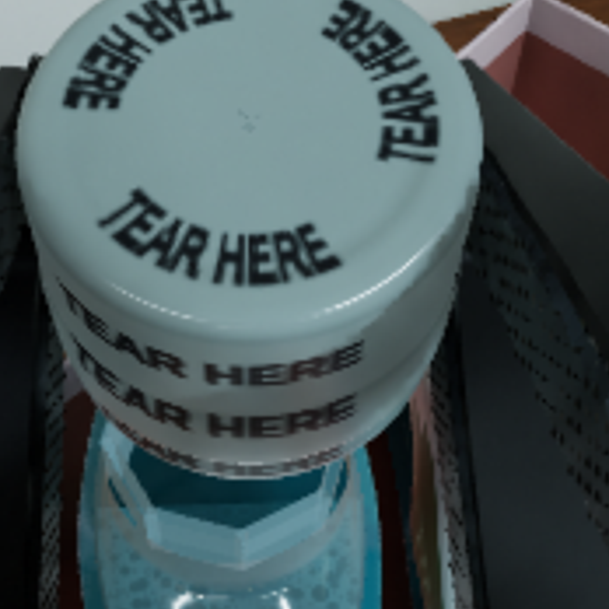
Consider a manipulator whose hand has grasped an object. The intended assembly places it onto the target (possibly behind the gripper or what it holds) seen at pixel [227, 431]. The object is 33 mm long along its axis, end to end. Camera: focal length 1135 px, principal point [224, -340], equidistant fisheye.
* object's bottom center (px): [251, 315]
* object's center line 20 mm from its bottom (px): [250, 209]
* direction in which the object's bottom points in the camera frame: [0.02, 0.84, 0.55]
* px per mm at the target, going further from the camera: 8.1
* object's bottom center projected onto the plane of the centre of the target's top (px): [248, 432]
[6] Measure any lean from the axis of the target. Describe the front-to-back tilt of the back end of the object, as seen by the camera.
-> Leaning toward the camera
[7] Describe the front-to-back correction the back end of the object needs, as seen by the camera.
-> Leaning away from the camera
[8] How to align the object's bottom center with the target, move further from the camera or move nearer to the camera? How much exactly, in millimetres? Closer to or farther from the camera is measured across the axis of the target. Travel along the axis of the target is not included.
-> 0.1 mm further
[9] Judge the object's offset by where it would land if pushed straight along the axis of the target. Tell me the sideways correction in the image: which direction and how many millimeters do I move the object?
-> Left, 2.2 mm
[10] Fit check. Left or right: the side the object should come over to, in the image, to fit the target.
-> Left
